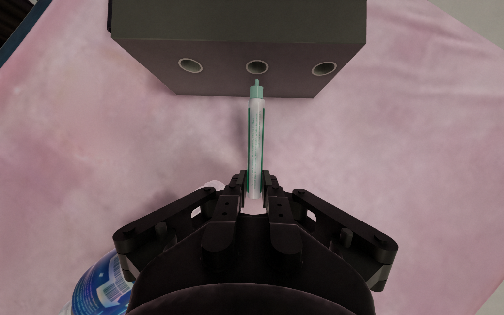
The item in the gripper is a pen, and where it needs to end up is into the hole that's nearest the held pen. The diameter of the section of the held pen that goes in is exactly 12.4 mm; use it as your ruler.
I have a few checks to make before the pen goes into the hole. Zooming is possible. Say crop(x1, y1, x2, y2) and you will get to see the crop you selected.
crop(210, 40, 310, 140)
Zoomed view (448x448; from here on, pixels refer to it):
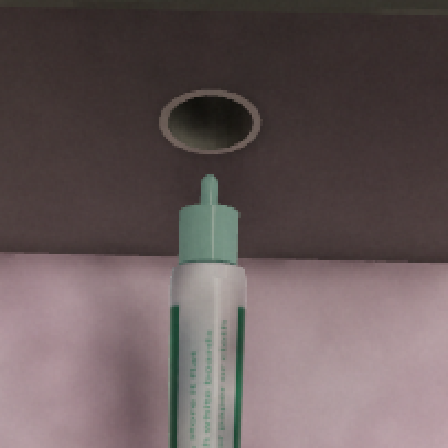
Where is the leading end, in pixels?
(209, 174)
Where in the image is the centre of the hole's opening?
(210, 124)
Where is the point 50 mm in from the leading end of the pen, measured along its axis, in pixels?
(203, 418)
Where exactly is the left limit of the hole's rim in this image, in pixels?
(167, 123)
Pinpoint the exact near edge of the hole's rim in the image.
(210, 95)
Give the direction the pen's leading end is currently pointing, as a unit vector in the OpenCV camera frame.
[0.02, -0.98, -0.19]
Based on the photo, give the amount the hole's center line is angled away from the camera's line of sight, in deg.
57 deg
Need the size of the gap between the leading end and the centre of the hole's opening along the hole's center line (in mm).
6.9 mm
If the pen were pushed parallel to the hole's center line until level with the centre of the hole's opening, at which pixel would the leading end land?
(210, 142)
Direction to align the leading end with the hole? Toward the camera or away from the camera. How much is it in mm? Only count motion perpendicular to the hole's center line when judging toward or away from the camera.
toward, 5.7 mm
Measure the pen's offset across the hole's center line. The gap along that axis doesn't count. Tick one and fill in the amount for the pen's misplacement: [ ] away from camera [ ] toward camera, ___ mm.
Away from camera, 5.7 mm
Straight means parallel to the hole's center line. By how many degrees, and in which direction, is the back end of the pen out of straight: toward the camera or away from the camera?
13°, away from the camera
